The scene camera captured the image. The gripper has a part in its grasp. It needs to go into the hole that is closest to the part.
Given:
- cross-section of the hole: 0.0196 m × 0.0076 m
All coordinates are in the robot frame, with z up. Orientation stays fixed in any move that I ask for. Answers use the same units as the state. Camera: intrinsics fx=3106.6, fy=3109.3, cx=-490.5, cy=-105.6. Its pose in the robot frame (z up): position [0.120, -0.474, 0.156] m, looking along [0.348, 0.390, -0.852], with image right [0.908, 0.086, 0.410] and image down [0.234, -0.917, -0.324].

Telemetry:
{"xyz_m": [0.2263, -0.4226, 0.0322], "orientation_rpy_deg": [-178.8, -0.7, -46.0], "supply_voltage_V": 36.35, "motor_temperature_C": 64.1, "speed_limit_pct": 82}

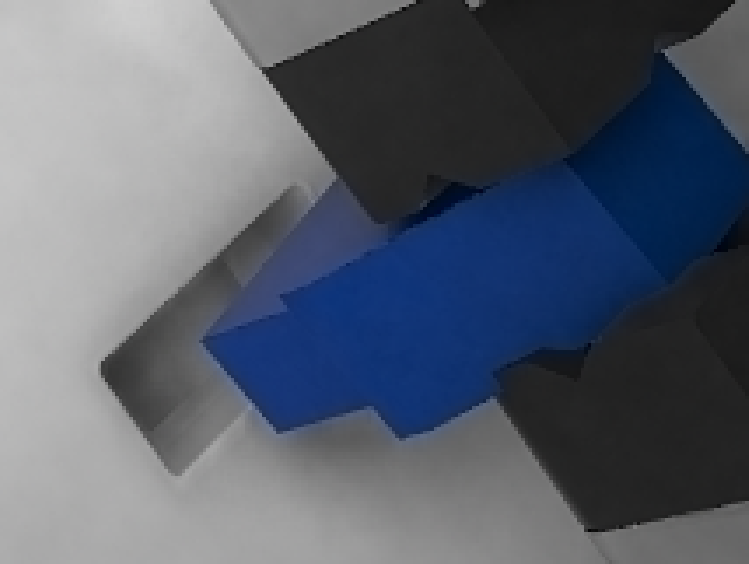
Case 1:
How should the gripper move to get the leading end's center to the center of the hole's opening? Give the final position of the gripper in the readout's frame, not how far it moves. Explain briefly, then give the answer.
Now at [0.2263, -0.4226, 0.0322]
Move by [-0.0010, -0.0012, -0.0063]
x: 0.2263 - 0.0010 = 0.2253
y: -0.4226 - 0.0012 = -0.4238
z: 0.0322 - 0.0063 = 0.0259
So: [0.2253, -0.4238, 0.0259]
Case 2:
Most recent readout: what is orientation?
[-178.8, -0.7, -46.0]
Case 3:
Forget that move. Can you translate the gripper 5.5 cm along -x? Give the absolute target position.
[0.1713, -0.4226, 0.0322]
